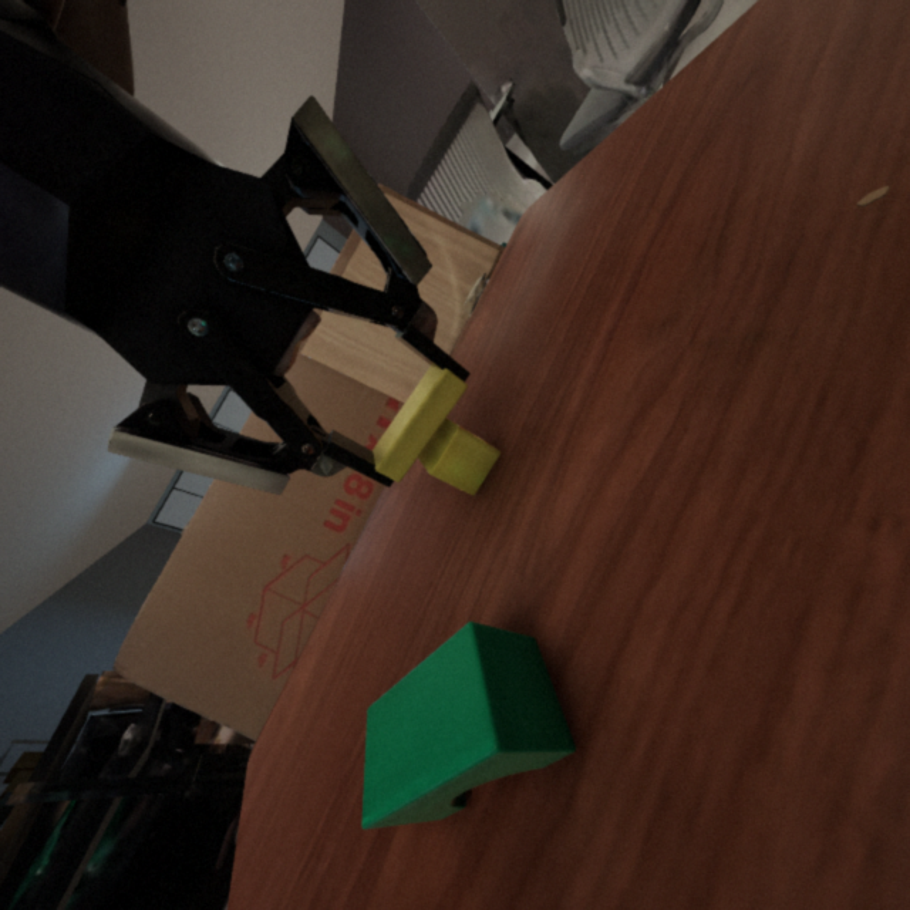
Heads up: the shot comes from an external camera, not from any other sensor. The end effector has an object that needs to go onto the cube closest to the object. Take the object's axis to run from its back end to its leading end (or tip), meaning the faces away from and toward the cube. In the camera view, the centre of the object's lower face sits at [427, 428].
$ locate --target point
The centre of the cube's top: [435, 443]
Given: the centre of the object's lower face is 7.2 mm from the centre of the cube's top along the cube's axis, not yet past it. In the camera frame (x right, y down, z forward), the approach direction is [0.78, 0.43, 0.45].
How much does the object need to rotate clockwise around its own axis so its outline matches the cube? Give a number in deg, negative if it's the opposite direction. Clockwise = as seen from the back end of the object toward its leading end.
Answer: -4

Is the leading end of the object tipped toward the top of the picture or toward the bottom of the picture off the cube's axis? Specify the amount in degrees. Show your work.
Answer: Leading end at [427, 428]
10 mm back along its center line: [412, 418]
If it were straight, that would be at [412, 419]
The difference has a component of 1.2 px toward the top of the picture
At about 1.9 px/mm, that's 1.2 / 1.9 = 0.6 mm
Its back end leans asin(0.6 / 10) = 3° that way, so its leading end points toward the bottom of the picture
So: 3° down

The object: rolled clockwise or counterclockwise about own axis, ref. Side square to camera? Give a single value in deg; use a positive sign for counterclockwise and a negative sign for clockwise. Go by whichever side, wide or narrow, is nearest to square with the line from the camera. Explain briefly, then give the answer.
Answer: Across its leading end, its midline runs from [396, 473] to [460, 382]
Square to the camera, that would run from [396, 474] to [458, 381]
So it's rolled about 5° clockwise
So: -5
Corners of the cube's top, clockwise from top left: [441, 414], [459, 425], [429, 475], [415, 458]
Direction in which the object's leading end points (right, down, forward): [0.75, 0.49, 0.44]
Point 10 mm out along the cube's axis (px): [420, 434]
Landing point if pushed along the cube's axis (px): [438, 434]
